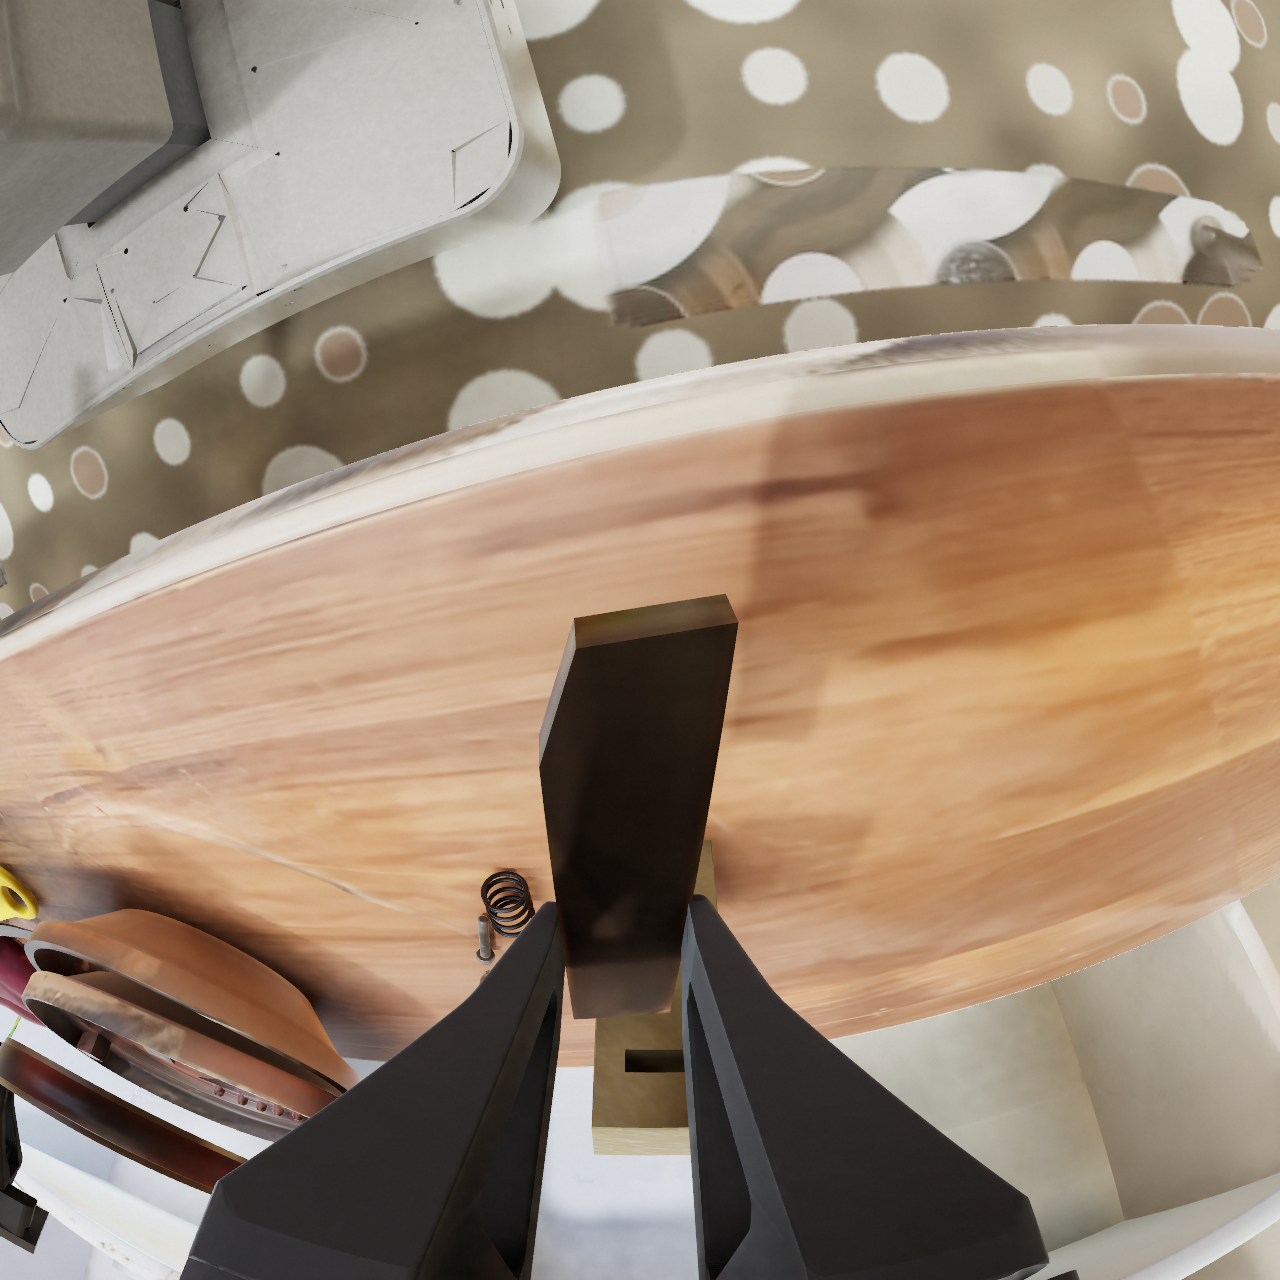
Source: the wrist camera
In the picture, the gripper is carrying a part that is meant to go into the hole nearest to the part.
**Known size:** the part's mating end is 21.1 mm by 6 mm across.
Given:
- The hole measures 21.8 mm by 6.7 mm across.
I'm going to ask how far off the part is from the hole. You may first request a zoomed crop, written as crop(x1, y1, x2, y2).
crop(460, 770, 810, 1120)
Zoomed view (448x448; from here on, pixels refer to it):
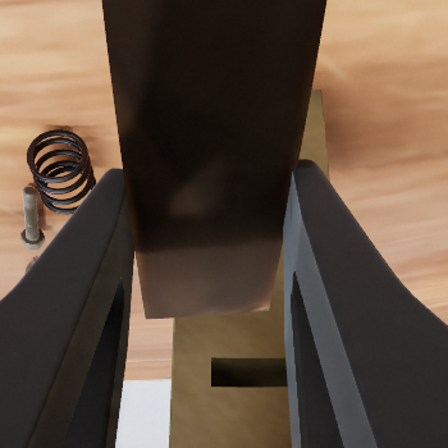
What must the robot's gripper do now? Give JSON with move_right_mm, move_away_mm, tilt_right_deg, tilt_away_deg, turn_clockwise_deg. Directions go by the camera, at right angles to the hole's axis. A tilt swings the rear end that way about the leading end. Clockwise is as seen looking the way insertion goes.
{"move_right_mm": 12.9, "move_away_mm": -0.3, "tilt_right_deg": 1, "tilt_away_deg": -1, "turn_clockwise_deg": 7}
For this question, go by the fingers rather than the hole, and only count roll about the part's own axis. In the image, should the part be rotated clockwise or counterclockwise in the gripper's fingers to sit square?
clockwise
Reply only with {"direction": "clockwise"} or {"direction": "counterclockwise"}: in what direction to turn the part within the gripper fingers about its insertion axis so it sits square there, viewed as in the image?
{"direction": "clockwise"}
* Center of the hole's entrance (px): (265, 372)
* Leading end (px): (205, 300)
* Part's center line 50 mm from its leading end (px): (211, 140)
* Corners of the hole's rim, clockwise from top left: (211, 357), (317, 357), (319, 386), (211, 386)
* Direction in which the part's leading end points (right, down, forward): [-0.04, 0.83, 0.56]
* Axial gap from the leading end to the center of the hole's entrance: 34.4 mm
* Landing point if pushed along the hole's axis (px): (202, 362)
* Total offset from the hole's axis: 12.9 mm
